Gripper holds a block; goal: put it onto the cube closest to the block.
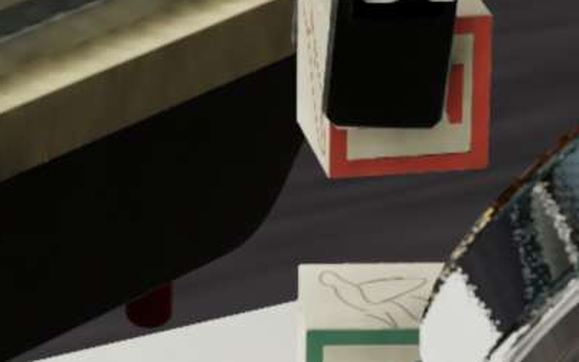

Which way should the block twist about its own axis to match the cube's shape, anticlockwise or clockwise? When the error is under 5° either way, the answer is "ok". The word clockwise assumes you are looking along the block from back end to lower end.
clockwise

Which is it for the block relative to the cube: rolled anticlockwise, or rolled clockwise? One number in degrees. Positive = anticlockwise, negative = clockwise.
8.7

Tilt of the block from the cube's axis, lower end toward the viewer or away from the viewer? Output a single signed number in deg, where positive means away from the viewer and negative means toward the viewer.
-0.6

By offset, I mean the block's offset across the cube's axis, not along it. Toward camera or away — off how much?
1.7 mm toward the camera.

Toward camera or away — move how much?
1.7 mm away from the camera.

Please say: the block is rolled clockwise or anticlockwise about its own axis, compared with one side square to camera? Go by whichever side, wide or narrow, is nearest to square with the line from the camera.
anticlockwise
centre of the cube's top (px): (379, 294)
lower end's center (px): (390, 144)
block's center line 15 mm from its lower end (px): (391, 67)
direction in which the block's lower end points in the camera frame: [0.02, 0.92, 0.38]
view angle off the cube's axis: 65.8°
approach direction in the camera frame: [0.03, 0.92, 0.39]
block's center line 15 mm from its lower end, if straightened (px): (391, 68)
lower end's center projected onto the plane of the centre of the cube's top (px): (387, 298)
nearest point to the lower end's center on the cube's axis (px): (382, 140)
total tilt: 0.6°
